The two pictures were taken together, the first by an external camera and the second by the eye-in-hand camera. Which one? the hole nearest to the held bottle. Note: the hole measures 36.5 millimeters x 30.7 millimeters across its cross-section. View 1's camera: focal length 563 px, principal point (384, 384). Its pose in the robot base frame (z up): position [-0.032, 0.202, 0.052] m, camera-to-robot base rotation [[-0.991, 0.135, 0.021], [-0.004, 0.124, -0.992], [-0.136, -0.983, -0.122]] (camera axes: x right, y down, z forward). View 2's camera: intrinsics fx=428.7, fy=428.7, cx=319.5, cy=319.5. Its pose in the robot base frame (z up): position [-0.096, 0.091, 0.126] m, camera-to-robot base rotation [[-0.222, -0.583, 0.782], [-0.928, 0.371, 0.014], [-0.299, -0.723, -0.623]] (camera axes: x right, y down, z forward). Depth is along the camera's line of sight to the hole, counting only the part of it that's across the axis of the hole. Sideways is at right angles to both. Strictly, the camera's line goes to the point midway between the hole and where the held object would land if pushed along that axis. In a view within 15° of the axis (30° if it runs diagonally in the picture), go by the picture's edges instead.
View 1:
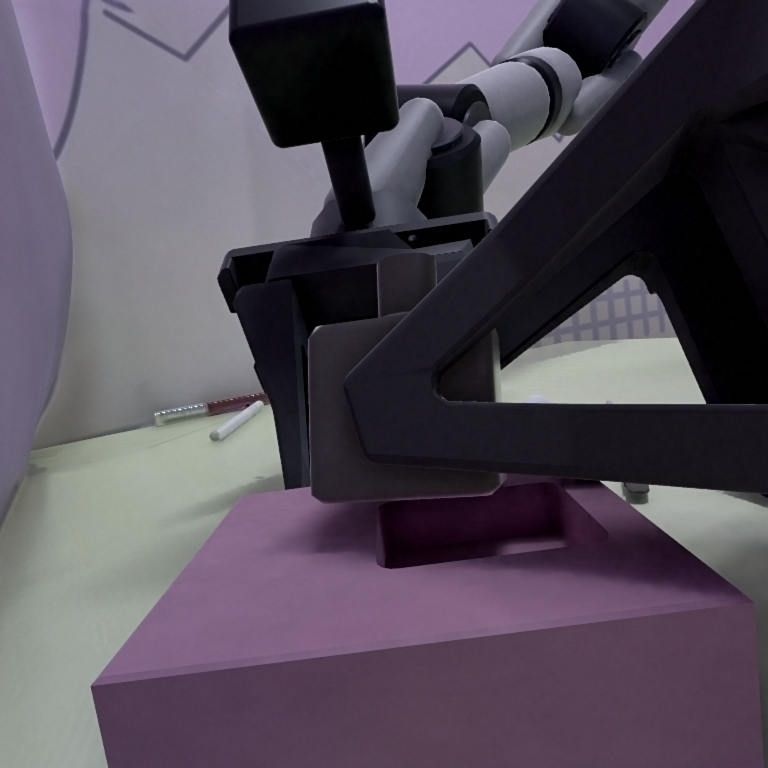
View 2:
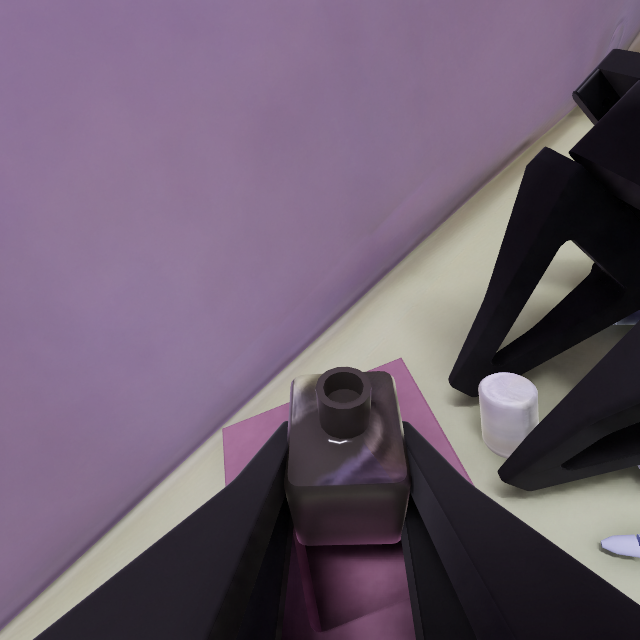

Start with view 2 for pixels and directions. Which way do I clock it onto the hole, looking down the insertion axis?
Counterclockwise
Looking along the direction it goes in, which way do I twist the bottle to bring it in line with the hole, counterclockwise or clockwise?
Twist it 13.5° counterclockwise.
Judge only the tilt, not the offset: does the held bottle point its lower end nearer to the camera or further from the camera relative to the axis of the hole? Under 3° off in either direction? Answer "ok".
further
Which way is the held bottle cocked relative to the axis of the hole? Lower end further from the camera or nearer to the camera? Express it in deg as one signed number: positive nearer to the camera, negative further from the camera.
-7.1
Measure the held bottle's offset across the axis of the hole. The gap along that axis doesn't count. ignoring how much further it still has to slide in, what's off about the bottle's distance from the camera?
it's too far
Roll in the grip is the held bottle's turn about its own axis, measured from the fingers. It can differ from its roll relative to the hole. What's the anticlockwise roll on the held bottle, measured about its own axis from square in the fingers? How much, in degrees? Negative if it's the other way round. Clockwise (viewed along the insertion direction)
+1.4
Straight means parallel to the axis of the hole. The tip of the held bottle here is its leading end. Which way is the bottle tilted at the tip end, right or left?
Left
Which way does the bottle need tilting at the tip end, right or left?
Right
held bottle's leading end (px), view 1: (416, 494)
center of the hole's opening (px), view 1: (478, 519)
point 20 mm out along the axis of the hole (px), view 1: (465, 408)
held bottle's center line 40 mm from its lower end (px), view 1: (400, 282)
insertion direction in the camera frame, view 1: [0.14, 0.98, 0.12]
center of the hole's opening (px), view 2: (351, 534)
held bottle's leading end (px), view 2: (346, 485)
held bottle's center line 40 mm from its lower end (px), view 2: (348, 390)
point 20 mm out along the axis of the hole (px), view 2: (330, 498)
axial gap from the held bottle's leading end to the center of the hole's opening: 5 mm
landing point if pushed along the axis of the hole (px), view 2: (351, 494)
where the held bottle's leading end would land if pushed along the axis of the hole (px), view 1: (419, 520)
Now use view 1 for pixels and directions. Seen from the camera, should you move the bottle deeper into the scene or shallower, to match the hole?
Shallower
